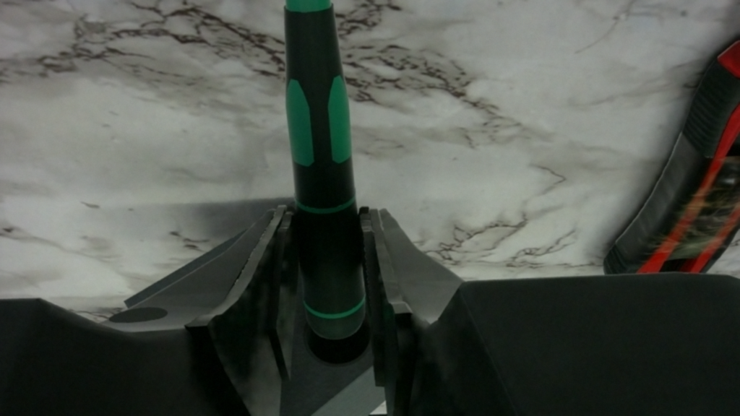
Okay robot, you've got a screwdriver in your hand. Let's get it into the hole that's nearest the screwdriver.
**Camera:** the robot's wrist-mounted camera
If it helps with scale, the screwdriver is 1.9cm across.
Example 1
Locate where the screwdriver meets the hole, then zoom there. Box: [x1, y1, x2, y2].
[180, 136, 460, 416]
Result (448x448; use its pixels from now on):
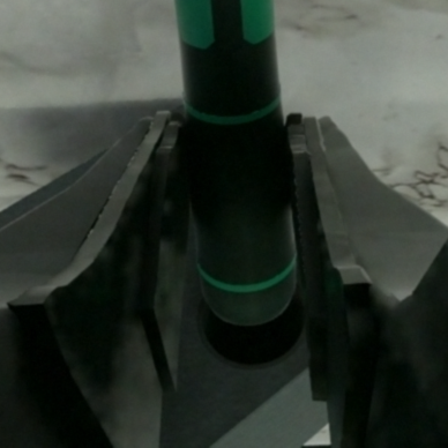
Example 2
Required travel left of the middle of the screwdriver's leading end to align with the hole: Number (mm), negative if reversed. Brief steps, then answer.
Leading end at [250, 296], hole at [253, 316]
Gap along the axis ≈ 2.2 mm
Pushed straight in, it lands at [250, 302]
Its miss has a component of 1.6 px left
Scale that way ≈ 5.02 px/mm
Offset = 1.6 / 5.02 = 0.3 mm
=> -0.3
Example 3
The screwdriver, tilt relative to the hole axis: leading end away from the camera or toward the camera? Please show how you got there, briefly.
If it were straight, the screwdriver would be seen about 29° from end-on
It's seen about 43° from end-on
Its rear end leans 43 - 29 = 14° away from the camera, so its leading end points toward the camera
=> toward
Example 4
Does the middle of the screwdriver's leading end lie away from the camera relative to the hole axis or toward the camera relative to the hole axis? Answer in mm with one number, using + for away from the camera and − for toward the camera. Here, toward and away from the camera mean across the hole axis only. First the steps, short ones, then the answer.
Leading end at [250, 296], hole at [253, 316]
Gap along the axis ≈ 2.2 mm
Pushed straight in, it lands at [250, 302]
Its miss has a component of 14.2 px away from the camera
Scale that way ≈ 4.53 px/mm
Offset = 14.2 / 4.53 = 3.1 mm
=> 3.1
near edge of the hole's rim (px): [257, 364]
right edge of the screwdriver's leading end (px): [292, 292]
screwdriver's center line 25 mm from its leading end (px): [241, 201]
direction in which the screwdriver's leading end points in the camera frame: [0.03, 0.82, 0.57]
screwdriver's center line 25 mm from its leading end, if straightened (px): [244, 227]
